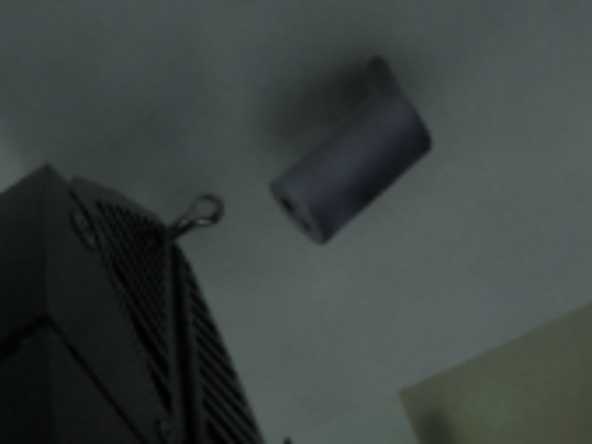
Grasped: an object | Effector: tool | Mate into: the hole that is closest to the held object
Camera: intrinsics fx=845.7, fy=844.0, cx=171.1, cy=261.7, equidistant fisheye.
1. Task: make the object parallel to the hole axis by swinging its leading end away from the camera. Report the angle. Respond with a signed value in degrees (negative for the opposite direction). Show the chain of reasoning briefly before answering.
If it were straight, the object would be seen about 81° from end-on
It's seen about 82° from end-on
Its back end leans 82 - 81 = 1° further from the camera, so its leading end points nearer to the camera
Answer: 1

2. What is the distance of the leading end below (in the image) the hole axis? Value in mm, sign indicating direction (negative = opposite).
-11.2

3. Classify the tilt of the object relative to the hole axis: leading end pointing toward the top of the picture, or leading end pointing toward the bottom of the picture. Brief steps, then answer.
Leading end at (221, 198)
10 mm back along its center line: (176, 229)
If it were straight, that would be at (179, 233)
The difference has a component of 5.5 px toward the top of the picture
At about 5.51 px/mm, that's 5.5 / 5.51 = 1.0 mm
Its back end leans asin(1.0 / 10) = 6° that way, so its leading end points toward the bottom of the picture
Answer: Down
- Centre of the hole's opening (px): (295, 214)
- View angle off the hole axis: 78 degrees
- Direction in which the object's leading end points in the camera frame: [0.82, -0.57, 0.04]

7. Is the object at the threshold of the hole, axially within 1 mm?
No
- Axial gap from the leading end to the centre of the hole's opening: 8.6 mm
